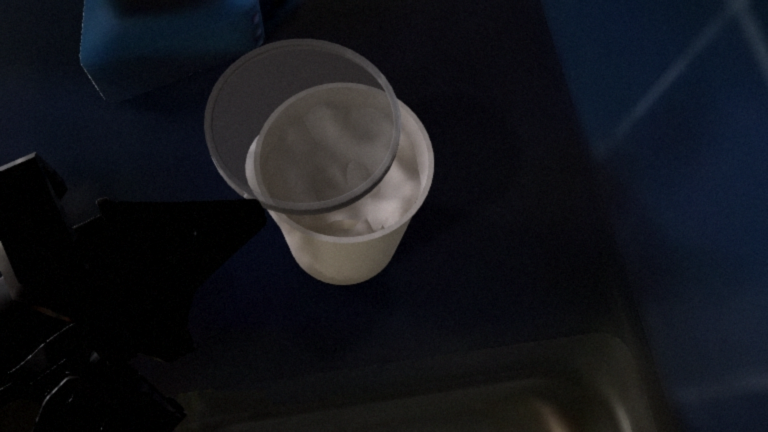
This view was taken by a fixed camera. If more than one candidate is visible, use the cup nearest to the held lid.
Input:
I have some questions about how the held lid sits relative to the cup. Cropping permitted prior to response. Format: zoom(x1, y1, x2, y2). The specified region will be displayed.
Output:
zoom(100, 0, 490, 390)
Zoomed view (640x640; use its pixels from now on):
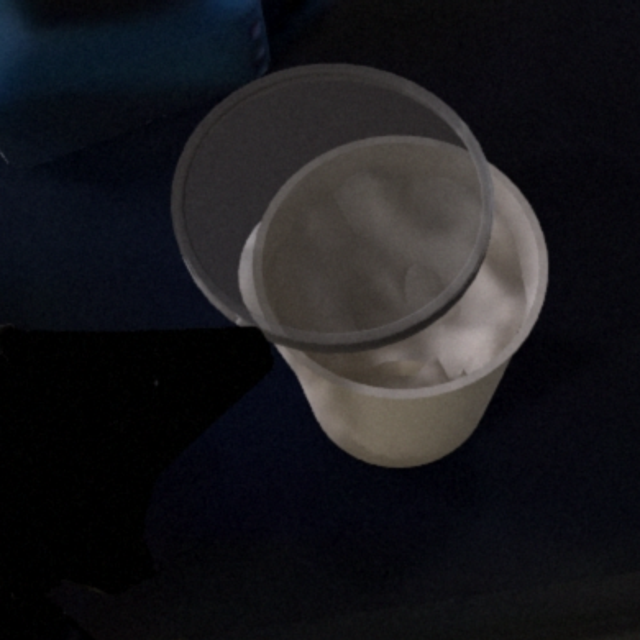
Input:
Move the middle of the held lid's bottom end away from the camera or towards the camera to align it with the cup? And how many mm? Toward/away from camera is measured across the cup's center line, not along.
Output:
13.6 mm towards
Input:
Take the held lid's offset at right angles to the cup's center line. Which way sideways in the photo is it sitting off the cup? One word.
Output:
left
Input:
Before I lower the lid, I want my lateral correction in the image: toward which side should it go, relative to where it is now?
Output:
The right.
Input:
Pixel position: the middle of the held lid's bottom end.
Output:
(336, 207)
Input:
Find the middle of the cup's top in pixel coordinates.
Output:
(402, 259)
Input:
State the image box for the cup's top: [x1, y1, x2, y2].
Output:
[252, 134, 549, 399]
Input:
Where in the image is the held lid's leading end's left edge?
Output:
(175, 210)
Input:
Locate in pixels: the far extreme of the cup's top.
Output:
(394, 134)
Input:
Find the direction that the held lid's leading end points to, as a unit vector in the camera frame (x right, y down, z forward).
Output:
[-0.09, 0.36, 0.93]
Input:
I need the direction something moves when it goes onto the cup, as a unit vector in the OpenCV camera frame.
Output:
[-0.07, 0.37, 0.93]
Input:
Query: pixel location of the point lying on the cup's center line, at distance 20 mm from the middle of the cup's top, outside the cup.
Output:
(402, 233)
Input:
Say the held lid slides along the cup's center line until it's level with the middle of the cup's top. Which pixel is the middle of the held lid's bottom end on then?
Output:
(338, 229)
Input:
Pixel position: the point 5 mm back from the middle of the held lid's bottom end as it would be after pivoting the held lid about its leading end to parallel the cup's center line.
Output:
(335, 200)
